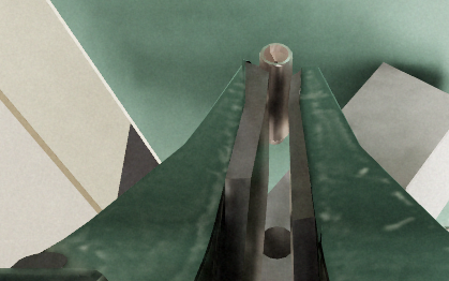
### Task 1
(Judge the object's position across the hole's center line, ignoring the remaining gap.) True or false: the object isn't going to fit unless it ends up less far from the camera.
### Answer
True
